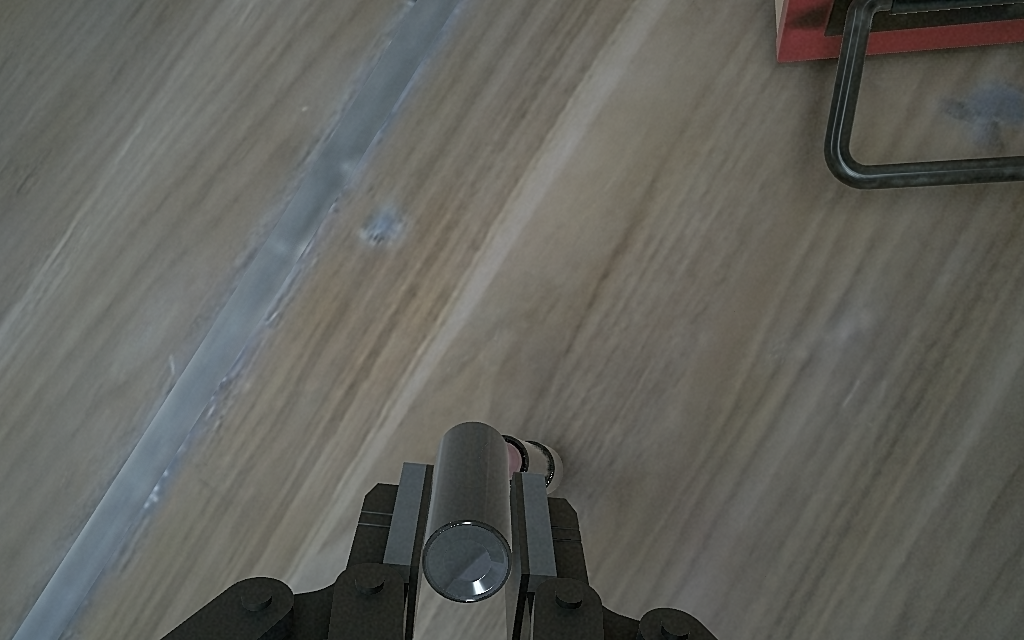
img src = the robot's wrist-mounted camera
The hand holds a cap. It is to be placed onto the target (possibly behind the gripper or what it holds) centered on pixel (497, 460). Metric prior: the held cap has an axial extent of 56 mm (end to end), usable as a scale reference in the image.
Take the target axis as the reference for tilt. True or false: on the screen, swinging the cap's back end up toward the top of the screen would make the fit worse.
False
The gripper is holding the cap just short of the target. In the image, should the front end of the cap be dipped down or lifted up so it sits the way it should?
down
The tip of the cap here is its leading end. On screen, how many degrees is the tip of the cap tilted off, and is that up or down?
25°, up
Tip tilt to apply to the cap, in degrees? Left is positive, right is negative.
-12°
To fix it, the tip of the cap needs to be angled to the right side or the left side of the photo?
It needs to be angled to the right side.
